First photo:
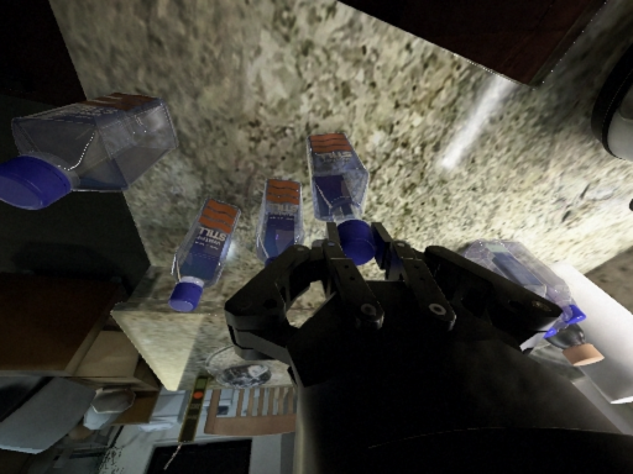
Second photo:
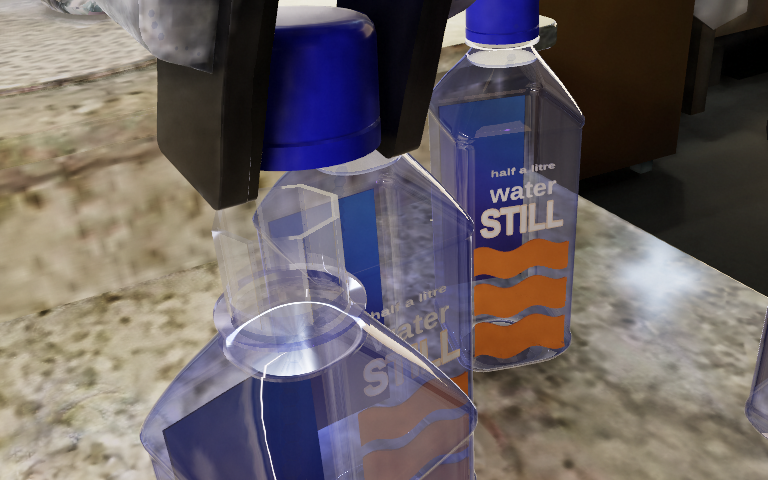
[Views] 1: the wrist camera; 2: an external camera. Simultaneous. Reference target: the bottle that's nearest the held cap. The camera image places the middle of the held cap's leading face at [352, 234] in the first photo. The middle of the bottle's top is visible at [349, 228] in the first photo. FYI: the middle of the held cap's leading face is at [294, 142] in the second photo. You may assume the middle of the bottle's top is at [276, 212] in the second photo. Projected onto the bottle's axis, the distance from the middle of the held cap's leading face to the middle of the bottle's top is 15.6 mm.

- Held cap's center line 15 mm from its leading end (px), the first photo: [354, 247]
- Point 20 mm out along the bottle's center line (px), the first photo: [354, 243]
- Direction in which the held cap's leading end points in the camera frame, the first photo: [0.00, -0.69, 0.72]
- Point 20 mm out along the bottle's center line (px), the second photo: [262, 114]
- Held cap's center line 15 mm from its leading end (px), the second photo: [288, 59]
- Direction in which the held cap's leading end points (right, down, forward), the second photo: [0.02, 0.91, 0.41]
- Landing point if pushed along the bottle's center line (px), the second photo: [304, 218]
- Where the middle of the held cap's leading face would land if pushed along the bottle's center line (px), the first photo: [348, 222]

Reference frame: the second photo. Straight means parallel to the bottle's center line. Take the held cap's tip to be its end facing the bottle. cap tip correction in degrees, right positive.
3.1

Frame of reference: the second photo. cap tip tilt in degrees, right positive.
-3.1

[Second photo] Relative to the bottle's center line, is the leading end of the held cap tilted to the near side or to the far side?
Near side

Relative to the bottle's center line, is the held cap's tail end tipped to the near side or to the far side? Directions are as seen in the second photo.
Far side

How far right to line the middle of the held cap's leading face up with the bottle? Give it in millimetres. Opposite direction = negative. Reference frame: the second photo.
-5.1

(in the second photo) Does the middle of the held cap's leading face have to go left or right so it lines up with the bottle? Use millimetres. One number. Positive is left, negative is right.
5.1

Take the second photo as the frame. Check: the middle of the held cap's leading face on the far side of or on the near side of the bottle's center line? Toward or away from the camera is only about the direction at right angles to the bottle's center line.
Near side

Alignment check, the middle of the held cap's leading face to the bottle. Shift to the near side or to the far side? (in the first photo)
Far side

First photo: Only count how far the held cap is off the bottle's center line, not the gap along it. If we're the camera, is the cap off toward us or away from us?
toward us
